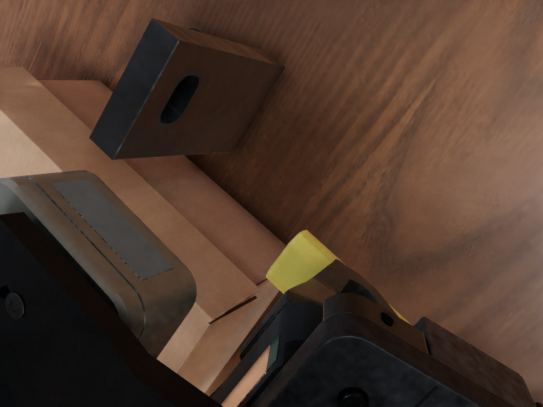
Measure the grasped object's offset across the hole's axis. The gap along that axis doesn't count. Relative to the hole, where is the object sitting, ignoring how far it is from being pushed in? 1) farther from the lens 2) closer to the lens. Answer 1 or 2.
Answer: 2
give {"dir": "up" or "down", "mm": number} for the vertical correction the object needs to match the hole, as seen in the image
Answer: {"dir": "up", "mm": 18.3}
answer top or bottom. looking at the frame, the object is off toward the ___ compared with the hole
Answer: bottom
